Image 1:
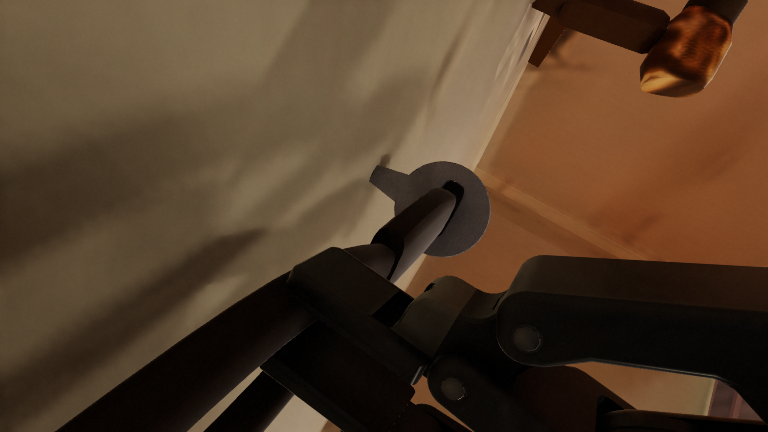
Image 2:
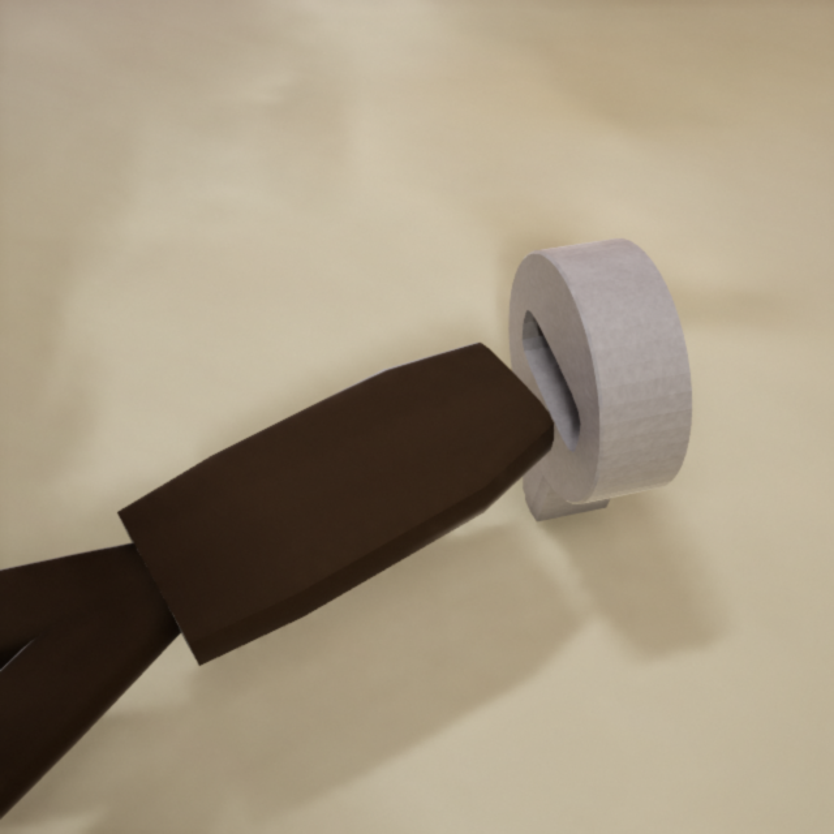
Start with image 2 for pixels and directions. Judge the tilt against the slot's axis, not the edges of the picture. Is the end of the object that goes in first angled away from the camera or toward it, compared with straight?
away

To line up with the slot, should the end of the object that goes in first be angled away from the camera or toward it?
toward

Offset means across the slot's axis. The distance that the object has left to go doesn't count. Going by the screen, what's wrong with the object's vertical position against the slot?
It's low

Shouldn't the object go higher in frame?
Yes

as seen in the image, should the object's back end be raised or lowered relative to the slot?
it should be raised.

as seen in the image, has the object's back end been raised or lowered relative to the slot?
it's been lowered.
